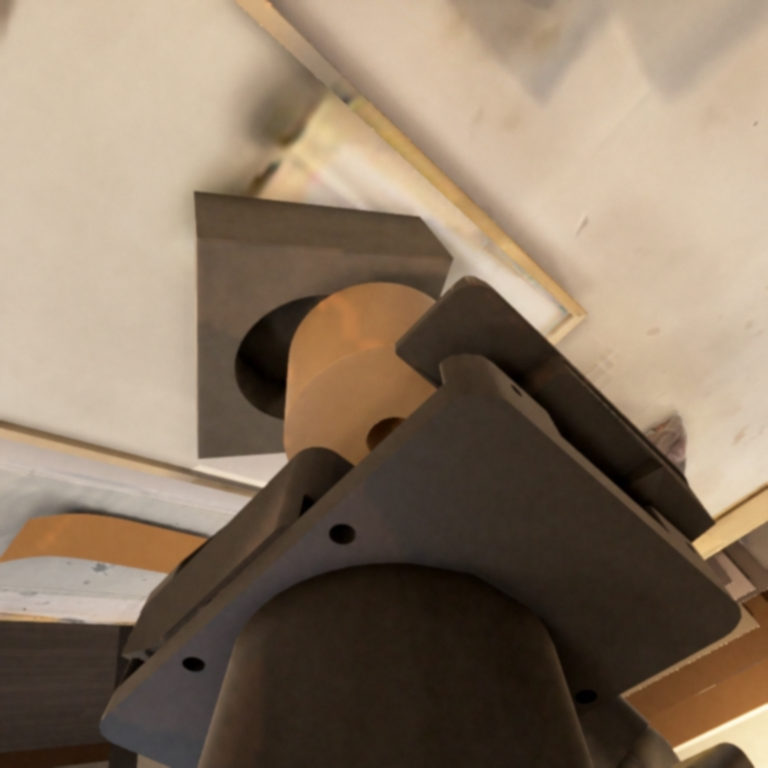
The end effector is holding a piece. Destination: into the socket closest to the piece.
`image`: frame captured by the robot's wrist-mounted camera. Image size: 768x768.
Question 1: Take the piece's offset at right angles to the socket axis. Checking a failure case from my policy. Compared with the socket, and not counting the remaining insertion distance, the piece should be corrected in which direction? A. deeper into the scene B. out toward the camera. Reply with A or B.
A
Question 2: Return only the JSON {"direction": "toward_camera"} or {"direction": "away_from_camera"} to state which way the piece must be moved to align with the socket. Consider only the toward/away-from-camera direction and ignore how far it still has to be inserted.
{"direction": "away_from_camera"}
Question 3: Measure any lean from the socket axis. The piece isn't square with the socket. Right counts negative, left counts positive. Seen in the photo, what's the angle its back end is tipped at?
7°
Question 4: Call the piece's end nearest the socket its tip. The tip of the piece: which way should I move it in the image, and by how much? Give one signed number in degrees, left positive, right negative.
7°
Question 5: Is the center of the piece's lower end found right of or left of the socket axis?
Right
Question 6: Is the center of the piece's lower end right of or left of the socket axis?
Right
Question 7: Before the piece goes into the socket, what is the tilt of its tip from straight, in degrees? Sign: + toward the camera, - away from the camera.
-12°
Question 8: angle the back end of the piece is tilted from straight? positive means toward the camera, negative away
+12°
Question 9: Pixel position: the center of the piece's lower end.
[376, 363]
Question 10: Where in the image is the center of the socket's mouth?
[318, 364]
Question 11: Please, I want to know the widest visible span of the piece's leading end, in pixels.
172 px
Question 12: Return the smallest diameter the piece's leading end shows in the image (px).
148 px
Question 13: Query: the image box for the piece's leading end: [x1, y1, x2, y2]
[288, 281, 459, 431]
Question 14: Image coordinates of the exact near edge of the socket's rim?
[290, 301]
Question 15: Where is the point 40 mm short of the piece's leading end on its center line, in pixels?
[389, 424]
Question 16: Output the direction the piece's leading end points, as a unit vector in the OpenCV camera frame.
[-0.13, -0.54, 0.83]
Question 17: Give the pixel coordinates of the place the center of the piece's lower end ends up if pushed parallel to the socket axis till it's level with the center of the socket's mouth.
[364, 336]
